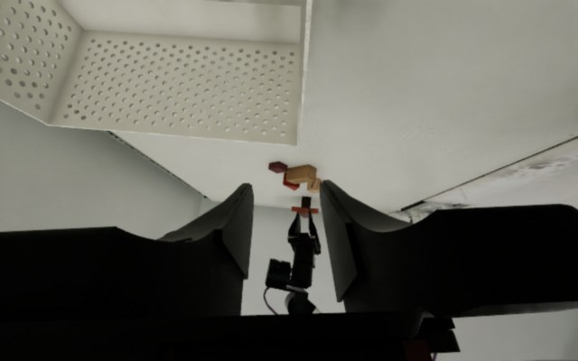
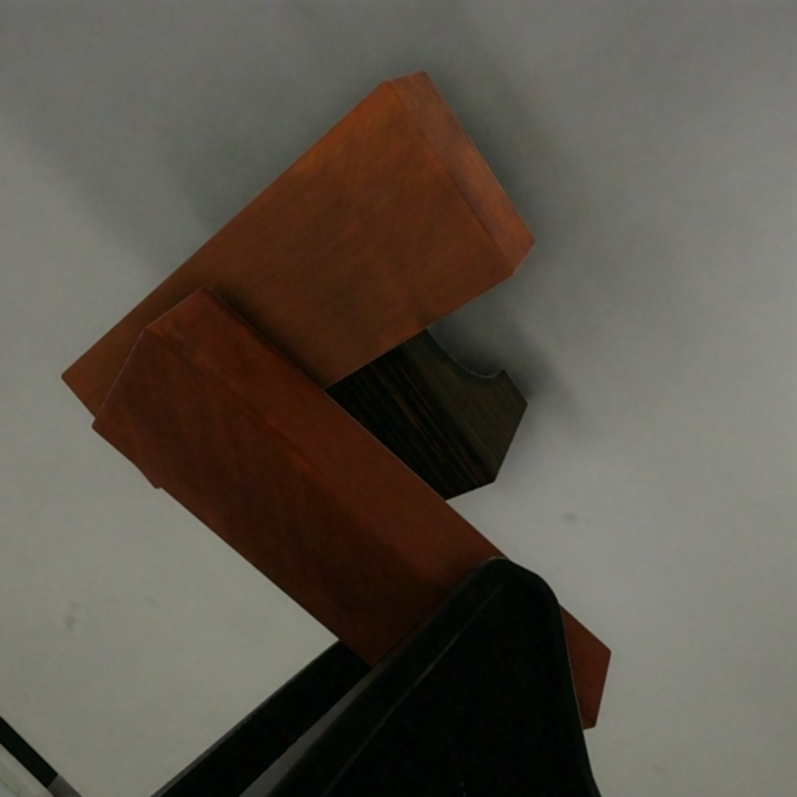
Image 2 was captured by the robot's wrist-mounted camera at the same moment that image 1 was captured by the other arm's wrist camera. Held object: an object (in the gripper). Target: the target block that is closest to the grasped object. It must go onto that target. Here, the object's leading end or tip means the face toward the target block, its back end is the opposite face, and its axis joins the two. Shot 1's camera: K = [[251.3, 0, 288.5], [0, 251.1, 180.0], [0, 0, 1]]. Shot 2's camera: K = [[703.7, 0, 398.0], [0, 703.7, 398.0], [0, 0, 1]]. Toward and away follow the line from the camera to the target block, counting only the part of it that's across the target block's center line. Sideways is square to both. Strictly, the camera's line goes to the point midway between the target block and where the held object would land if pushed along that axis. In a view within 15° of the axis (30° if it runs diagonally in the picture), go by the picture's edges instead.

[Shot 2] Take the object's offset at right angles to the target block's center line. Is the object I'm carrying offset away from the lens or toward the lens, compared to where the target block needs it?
It's offset away from the lens.
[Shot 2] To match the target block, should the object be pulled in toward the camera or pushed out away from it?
Pulled in
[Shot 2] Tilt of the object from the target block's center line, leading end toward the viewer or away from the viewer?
toward
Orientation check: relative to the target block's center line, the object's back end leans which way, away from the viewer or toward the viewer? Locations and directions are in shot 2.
away
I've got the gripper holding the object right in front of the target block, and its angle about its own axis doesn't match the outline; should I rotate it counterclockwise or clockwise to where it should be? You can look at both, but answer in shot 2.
Rotate it 13° clockwise.
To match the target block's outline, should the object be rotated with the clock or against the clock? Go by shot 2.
with
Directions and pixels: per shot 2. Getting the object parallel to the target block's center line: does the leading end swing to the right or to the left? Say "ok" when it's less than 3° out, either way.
ok
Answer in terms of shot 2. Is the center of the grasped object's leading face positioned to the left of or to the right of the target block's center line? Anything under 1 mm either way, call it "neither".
right
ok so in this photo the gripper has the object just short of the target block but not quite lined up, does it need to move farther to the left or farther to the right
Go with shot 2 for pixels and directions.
farther to the left
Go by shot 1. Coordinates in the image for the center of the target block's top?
[305, 206]
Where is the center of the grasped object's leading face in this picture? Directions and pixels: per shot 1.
[305, 210]
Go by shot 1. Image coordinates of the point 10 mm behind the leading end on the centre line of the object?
[305, 214]
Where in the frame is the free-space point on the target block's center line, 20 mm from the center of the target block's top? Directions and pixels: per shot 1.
[305, 212]
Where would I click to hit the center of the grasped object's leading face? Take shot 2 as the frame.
[370, 509]
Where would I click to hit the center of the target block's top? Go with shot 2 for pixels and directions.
[384, 440]
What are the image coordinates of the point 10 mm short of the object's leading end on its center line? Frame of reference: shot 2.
[344, 551]
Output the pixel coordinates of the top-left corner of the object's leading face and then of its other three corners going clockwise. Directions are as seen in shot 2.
[205, 282], [614, 650], [500, 689], [146, 380]
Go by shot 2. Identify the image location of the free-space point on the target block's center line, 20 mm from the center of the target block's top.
[339, 504]
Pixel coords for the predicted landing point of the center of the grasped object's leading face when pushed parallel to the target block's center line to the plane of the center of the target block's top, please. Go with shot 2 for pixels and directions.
[402, 460]
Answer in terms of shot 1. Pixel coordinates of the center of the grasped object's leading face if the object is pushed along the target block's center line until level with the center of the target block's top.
[305, 206]
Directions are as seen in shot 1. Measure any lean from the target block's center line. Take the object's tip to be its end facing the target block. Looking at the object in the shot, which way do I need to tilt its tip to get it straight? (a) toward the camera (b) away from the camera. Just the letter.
a
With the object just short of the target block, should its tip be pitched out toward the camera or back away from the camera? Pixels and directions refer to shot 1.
Out toward the camera
